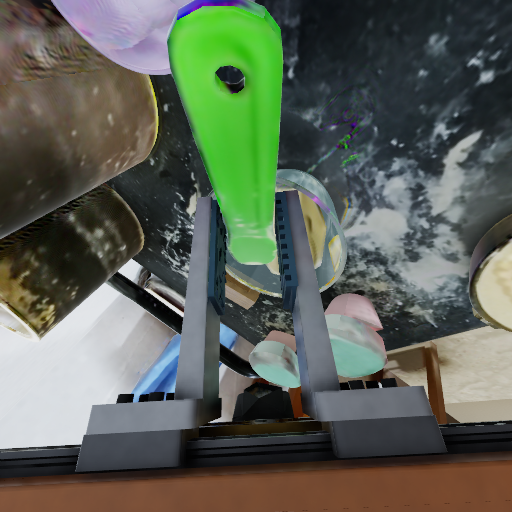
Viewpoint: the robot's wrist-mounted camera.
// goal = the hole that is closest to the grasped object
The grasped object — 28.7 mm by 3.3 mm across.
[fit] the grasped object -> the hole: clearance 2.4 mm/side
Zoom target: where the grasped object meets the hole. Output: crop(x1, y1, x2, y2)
crop(200, 180, 360, 340)
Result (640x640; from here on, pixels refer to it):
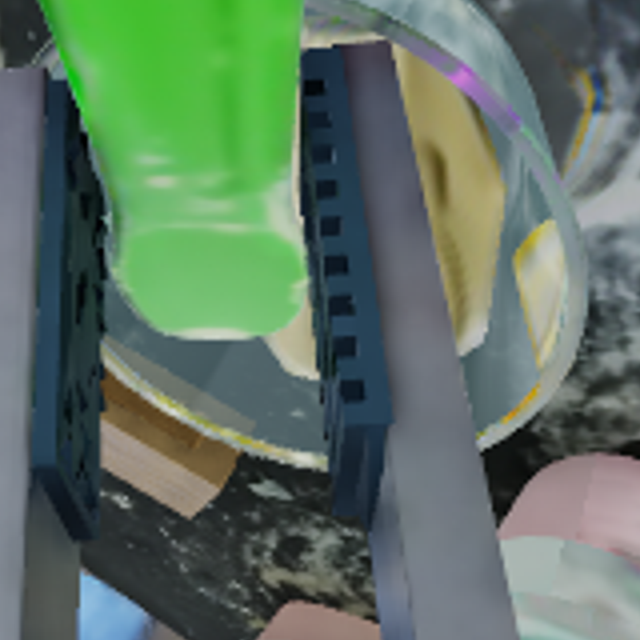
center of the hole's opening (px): (140, 397)
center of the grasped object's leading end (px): (219, 331)
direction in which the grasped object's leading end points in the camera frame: [0.03, 0.27, 0.96]
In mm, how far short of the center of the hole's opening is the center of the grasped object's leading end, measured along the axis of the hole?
Can't tell exactly from nearly end-on: probably 31 to 55 mm. A look from the side would help.
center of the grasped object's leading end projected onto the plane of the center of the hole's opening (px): (188, 393)
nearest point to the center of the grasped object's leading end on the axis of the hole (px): (159, 336)
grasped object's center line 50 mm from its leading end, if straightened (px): (271, 227)
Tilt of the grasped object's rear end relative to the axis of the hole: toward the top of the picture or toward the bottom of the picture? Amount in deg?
down, 2°
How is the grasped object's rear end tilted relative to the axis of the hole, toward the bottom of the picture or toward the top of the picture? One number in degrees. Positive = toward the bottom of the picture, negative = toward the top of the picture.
+2
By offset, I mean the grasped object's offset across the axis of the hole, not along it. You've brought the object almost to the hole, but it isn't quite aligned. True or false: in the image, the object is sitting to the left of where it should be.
False
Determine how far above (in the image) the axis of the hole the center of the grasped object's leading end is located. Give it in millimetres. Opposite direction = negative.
+1
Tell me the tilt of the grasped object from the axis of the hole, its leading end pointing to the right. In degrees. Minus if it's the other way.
+10
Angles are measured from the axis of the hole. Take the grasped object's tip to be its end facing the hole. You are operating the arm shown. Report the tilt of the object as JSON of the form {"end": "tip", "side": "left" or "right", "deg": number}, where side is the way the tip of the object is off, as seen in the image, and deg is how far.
{"end": "tip", "side": "right", "deg": 10}
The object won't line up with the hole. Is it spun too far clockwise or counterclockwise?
It's spun 30° too far counterclockwise.
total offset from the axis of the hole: 11 mm
